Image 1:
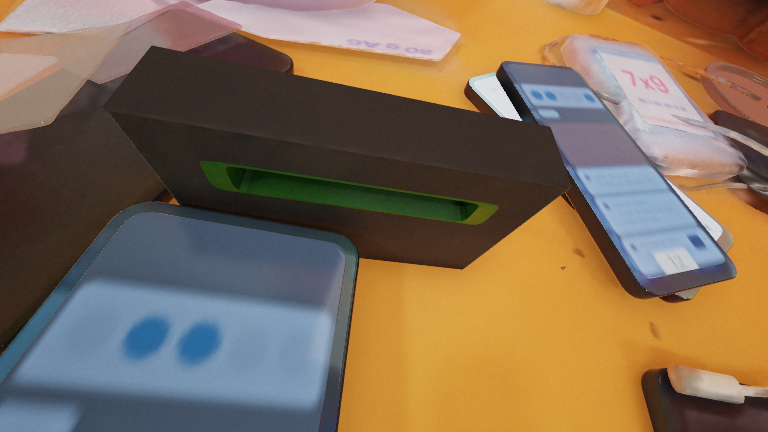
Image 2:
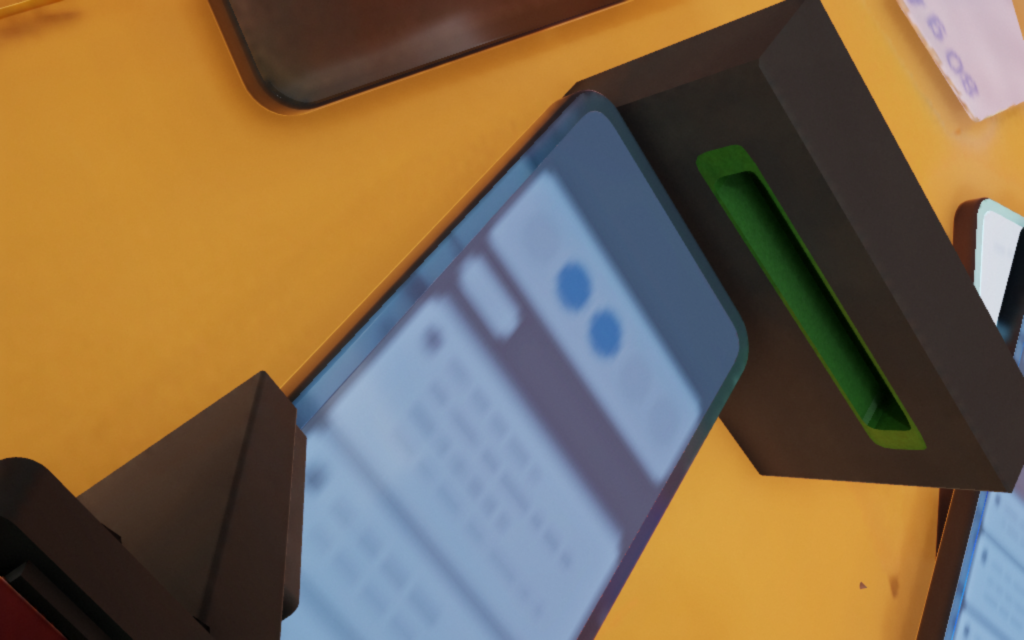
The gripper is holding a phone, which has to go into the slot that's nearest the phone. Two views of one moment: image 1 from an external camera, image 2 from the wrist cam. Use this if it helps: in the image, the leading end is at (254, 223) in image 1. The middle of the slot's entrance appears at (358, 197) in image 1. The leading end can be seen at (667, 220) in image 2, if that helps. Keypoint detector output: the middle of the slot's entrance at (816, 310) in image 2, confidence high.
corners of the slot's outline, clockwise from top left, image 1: (223, 165), (481, 204), (464, 222), (234, 190)
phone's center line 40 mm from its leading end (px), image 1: (194, 365)
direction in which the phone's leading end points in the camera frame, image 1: [0.06, -0.79, 0.61]
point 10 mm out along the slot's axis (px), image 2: (795, 344)
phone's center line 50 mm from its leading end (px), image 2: (548, 385)
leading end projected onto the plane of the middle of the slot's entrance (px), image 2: (678, 206)
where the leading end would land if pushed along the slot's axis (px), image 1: (257, 211)
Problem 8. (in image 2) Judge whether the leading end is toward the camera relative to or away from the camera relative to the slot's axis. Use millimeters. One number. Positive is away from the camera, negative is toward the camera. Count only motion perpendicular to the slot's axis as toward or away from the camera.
-3.9
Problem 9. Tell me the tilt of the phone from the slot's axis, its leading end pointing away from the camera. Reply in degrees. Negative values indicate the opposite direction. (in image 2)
7.3
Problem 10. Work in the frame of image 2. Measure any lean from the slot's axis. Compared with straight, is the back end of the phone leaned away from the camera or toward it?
Toward the camera
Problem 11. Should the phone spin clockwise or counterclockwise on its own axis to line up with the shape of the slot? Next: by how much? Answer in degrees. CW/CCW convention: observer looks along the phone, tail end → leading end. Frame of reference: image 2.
counterclockwise, 0.8°
